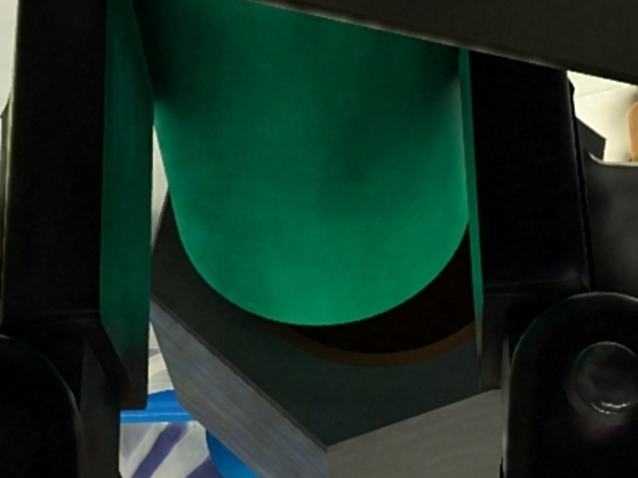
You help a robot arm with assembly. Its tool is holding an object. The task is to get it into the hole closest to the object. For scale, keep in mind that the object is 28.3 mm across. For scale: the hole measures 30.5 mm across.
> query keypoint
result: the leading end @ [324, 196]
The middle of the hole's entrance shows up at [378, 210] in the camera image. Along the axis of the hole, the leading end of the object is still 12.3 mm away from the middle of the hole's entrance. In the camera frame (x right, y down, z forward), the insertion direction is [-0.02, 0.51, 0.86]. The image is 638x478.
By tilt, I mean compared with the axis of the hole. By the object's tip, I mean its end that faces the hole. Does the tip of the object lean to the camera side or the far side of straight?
It leans to the camera side, by 10°.
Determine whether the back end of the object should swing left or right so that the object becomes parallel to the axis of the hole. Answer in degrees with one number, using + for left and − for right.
-1
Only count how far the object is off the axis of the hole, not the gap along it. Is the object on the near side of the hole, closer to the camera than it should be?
Yes
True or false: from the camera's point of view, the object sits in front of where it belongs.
True
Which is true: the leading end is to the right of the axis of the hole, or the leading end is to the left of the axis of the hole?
Left
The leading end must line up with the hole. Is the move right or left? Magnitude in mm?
5.3 mm right
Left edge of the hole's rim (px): [229, 220]
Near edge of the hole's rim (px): [388, 353]
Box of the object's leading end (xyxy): [176, 78, 471, 327]
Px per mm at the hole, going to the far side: 9.0
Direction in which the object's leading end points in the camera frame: [0.02, 0.64, 0.76]
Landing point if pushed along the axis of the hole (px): [328, 245]
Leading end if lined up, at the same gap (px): [377, 160]
